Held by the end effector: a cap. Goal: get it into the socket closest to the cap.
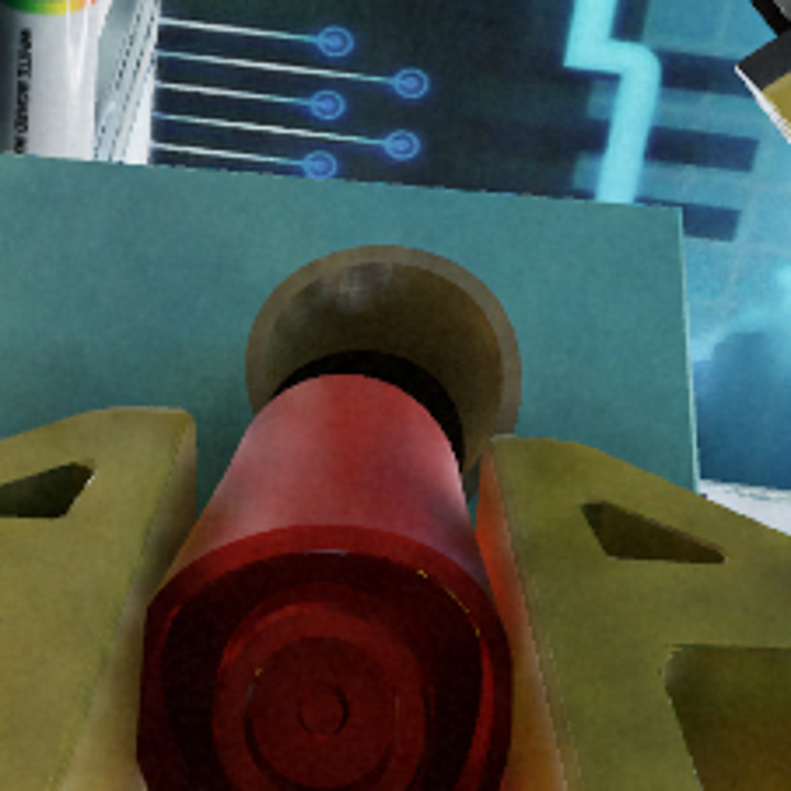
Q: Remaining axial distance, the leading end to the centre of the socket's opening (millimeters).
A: 5.1 mm
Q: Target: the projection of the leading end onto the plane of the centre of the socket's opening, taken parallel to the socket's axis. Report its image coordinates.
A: [340, 509]
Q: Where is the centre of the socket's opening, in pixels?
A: [385, 377]
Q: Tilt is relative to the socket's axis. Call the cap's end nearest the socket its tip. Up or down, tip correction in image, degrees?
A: Down 26°
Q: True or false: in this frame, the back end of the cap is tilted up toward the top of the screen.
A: False
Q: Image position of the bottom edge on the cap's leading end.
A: [348, 616]
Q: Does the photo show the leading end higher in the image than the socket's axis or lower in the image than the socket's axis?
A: lower
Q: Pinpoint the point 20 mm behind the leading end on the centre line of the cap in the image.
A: [334, 592]
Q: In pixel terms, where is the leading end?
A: [345, 493]
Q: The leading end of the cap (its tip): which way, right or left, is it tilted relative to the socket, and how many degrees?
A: Right, 5°
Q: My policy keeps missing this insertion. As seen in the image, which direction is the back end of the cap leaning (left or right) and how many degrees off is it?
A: Left, 5 degrees
